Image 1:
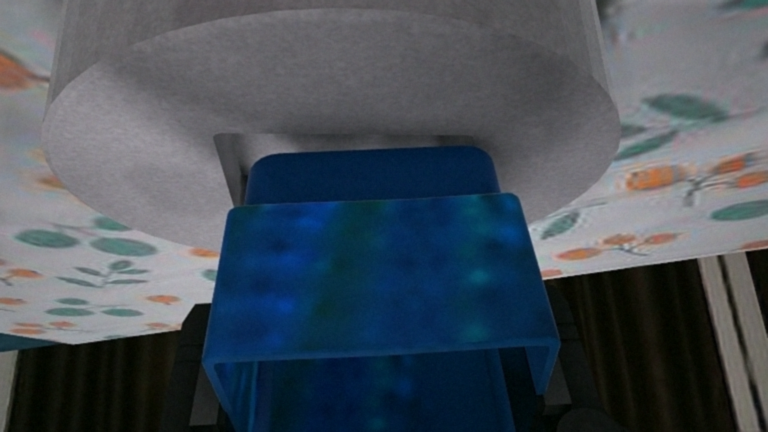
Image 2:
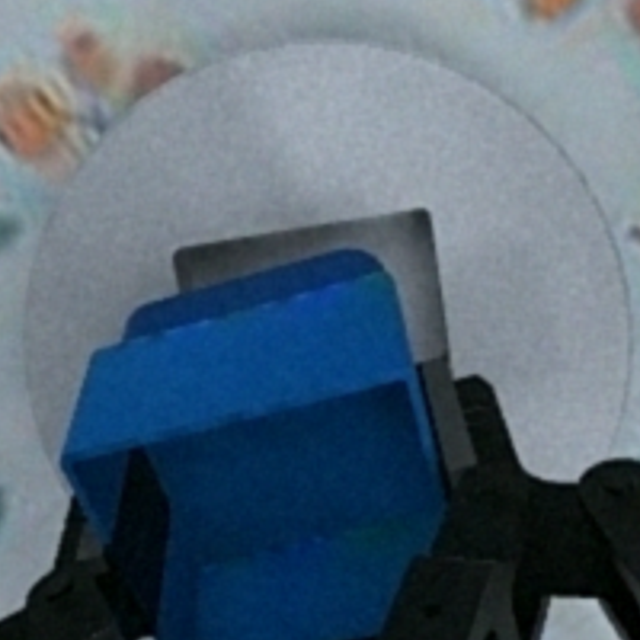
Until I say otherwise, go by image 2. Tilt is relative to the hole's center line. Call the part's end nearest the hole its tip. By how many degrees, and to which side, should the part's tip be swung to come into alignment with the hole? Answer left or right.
5.8 degrees, right
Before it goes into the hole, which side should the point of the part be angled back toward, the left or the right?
It should be angled back toward the right.
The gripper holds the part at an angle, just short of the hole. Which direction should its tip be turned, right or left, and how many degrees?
Right, 5.8 degrees
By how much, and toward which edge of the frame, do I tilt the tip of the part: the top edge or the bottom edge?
21.8° toward the bottom edge
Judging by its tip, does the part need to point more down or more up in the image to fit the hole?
down
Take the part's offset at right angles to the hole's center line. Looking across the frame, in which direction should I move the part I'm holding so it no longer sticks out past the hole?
To the right.
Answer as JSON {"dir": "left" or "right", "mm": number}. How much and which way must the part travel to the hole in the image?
{"dir": "right", "mm": 7}
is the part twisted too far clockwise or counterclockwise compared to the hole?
counterclockwise
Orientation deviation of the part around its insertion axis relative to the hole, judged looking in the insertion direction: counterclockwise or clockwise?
counterclockwise
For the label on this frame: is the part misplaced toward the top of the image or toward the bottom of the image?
Bottom
